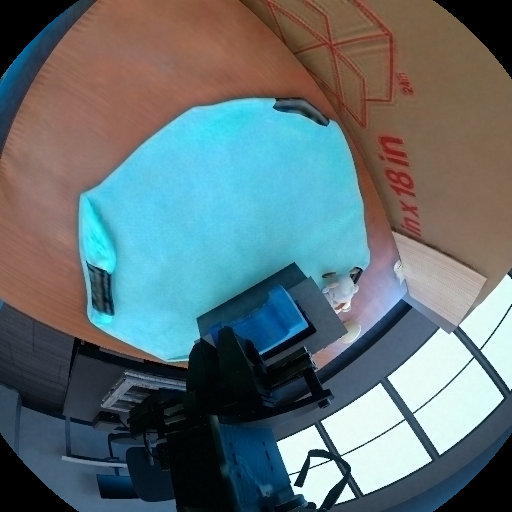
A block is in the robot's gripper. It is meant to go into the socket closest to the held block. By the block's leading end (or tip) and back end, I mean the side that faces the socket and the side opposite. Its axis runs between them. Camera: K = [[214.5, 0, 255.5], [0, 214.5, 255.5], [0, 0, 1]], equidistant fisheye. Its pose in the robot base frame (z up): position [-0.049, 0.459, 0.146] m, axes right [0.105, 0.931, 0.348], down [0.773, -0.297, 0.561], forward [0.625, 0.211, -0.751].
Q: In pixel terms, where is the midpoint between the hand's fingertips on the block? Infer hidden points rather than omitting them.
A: [217, 339]
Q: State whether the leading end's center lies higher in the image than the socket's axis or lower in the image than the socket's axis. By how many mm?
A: 2.4 mm higher
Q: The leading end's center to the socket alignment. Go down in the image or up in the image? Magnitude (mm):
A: 2.4 mm down
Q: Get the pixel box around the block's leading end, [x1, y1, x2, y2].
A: [227, 294, 309, 364]
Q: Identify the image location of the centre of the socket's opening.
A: [273, 334]
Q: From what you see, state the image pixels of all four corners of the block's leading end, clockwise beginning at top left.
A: [227, 332], [289, 294], [309, 326], [242, 364]
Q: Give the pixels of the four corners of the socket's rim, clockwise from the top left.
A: [231, 335], [297, 299], [317, 331], [248, 369]
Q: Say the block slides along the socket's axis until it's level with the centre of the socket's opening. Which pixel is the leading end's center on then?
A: [268, 331]
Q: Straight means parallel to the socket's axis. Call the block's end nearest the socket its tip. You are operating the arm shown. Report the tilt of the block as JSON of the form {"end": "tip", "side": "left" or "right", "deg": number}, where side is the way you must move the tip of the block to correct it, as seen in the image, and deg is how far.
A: {"end": "tip", "side": "left", "deg": 6.1}
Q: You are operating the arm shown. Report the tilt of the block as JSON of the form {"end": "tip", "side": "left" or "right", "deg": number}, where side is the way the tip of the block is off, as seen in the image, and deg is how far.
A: {"end": "tip", "side": "right", "deg": 6.1}
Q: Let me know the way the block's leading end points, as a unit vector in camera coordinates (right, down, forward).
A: [0.34, 0.42, 0.84]
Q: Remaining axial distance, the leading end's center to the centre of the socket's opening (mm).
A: Hard to tell from nearly end-on: roughly 0 to 11 mm. A look from the side would settle it.
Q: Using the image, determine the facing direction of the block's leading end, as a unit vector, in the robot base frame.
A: [0.89, 0.37, -0.28]
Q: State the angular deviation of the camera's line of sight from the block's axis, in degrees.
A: 18.6
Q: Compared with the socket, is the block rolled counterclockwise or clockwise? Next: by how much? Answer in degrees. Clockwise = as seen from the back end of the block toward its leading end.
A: 0.1° counterclockwise
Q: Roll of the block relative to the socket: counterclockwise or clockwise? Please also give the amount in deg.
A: 0.1° counterclockwise
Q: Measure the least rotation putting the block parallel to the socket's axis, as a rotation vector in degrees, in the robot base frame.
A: [-2, 1, -6]
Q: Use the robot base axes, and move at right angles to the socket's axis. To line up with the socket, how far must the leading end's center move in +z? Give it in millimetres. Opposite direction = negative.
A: +3.8
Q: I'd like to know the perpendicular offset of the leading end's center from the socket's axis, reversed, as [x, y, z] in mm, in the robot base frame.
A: [0.4, 2.8, 3.8]
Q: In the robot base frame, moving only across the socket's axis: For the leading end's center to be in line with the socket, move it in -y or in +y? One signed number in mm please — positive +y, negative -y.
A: +2.8
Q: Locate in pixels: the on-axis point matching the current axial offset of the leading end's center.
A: [271, 333]
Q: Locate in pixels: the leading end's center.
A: [266, 330]
